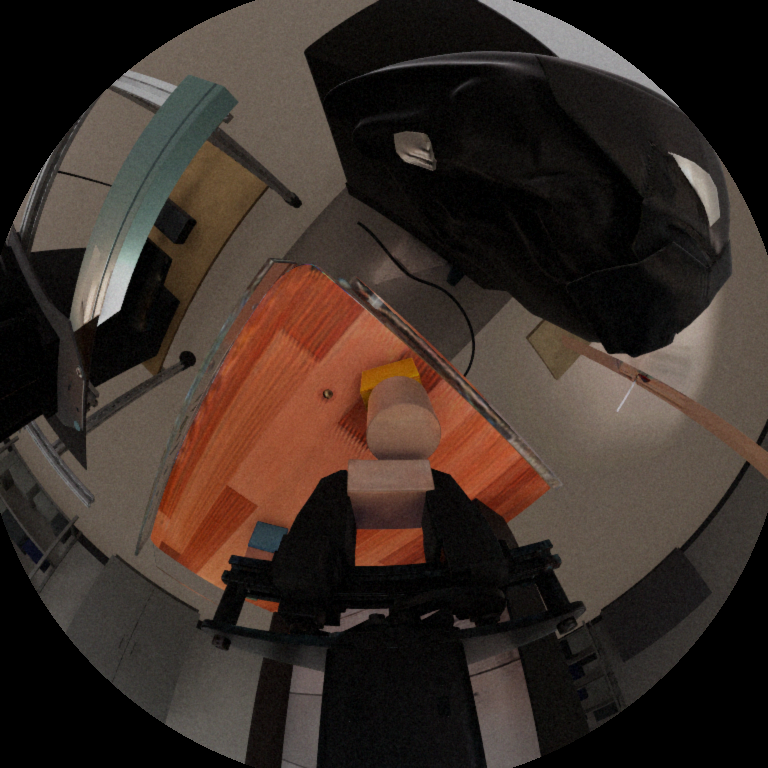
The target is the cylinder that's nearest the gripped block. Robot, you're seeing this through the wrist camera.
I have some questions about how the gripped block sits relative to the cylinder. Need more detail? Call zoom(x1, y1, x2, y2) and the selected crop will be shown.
zoom(280, 350, 480, 550)
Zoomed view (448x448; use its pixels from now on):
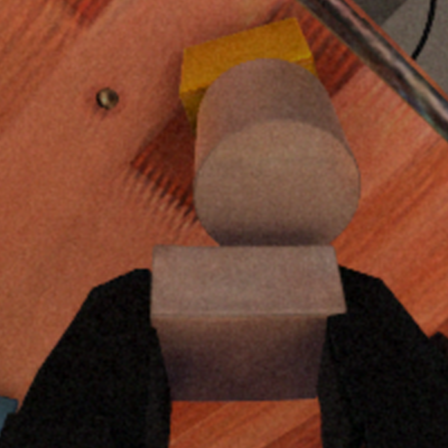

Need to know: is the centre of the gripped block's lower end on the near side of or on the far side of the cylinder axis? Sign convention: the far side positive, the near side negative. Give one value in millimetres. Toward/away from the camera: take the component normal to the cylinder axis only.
17.6

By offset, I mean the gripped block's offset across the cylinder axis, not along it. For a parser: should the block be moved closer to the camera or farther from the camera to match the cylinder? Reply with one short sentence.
It should be moved closer to the camera.

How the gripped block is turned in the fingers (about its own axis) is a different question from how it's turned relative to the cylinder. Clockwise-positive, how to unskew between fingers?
-6°

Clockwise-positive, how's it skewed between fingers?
+6°

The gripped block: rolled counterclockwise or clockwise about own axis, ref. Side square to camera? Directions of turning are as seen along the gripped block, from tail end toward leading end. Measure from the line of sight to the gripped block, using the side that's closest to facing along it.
Clockwise

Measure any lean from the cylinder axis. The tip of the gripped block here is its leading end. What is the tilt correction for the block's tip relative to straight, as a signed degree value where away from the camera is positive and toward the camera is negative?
+12°

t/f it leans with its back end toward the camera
false

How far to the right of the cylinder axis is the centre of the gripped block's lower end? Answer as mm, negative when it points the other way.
-8.6

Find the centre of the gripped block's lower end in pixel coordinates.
(238, 295)

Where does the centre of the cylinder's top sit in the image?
(278, 196)

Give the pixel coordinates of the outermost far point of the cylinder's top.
(283, 263)

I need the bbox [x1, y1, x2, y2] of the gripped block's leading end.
[152, 240, 334, 338]

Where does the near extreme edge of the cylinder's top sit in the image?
(272, 119)

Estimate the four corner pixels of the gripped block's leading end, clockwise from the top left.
(152, 240), (334, 241), (308, 337), (156, 338)

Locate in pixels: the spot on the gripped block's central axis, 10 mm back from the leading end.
(241, 342)

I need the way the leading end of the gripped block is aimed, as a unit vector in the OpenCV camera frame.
[-0.05, -0.55, 0.83]

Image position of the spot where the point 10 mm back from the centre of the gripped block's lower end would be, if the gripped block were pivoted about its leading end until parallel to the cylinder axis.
(240, 334)

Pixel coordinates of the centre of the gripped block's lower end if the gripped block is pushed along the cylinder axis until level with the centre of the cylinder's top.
(237, 280)

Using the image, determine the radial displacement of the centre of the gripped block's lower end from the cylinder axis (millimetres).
19.6 mm
